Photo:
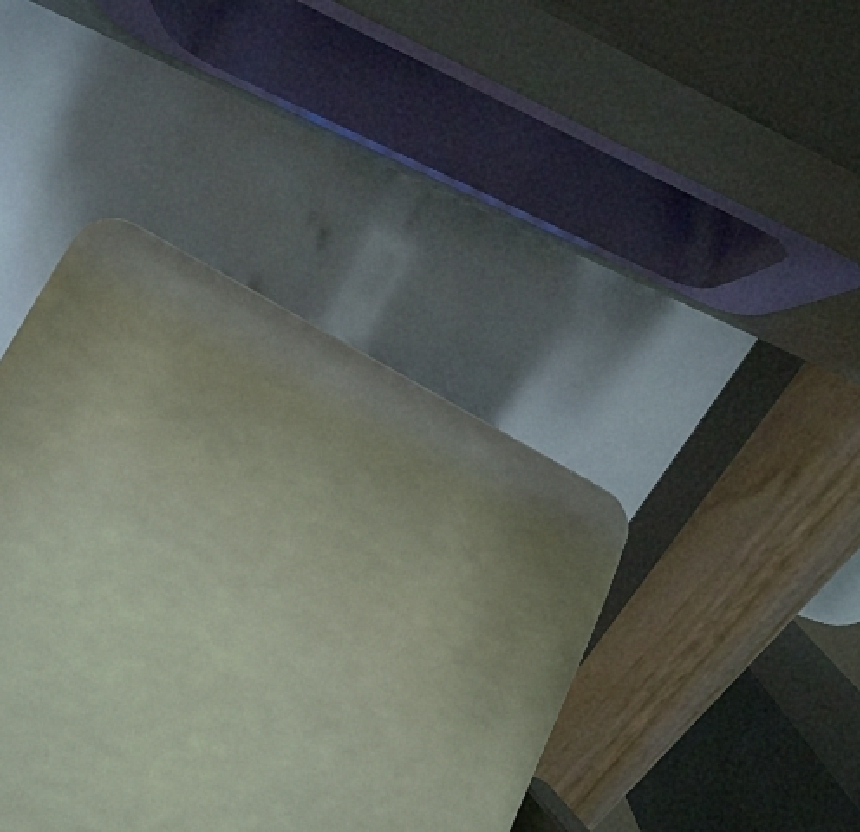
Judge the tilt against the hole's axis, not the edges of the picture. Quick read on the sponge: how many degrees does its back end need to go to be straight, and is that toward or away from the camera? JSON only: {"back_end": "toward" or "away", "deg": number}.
{"back_end": "away", "deg": 10}
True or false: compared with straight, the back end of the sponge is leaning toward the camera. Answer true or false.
true
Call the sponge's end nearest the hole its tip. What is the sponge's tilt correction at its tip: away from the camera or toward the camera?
The tip needs 10° toward the camera.
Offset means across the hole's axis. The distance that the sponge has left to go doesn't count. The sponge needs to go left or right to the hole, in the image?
Left
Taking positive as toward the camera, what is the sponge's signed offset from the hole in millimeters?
-5.9 mm
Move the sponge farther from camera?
No
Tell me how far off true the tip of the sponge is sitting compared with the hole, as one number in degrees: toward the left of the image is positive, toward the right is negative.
-4°
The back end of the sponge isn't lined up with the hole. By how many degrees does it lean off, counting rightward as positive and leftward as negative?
-4°
